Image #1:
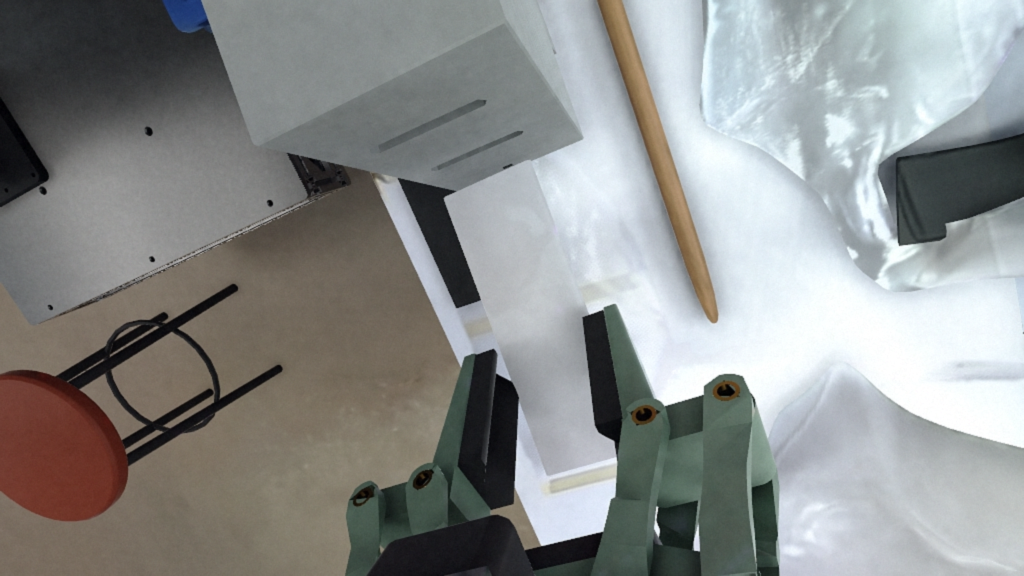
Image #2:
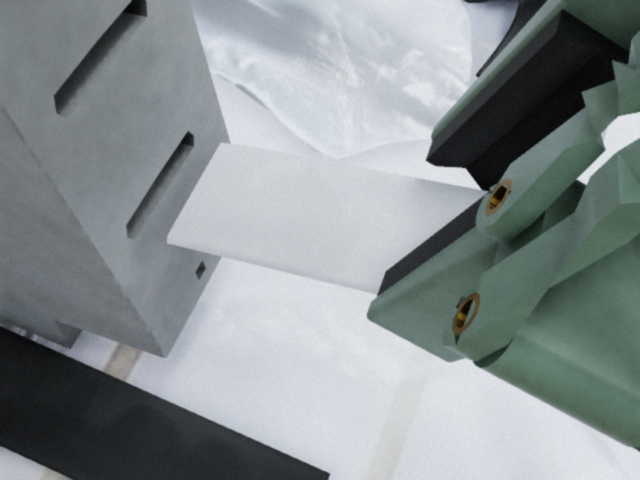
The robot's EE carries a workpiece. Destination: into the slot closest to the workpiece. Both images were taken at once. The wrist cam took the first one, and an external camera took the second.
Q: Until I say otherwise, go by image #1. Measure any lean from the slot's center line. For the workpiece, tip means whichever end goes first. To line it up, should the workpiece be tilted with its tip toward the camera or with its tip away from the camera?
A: Tilt it 3° with its tip toward the camera.
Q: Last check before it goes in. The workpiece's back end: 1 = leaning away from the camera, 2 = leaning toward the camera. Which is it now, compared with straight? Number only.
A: 2
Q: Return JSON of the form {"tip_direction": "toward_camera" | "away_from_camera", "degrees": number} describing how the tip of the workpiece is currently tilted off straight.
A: {"tip_direction": "away_from_camera", "degrees": 3}
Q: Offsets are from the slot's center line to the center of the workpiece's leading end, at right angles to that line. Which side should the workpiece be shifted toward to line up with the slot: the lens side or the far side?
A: the far side
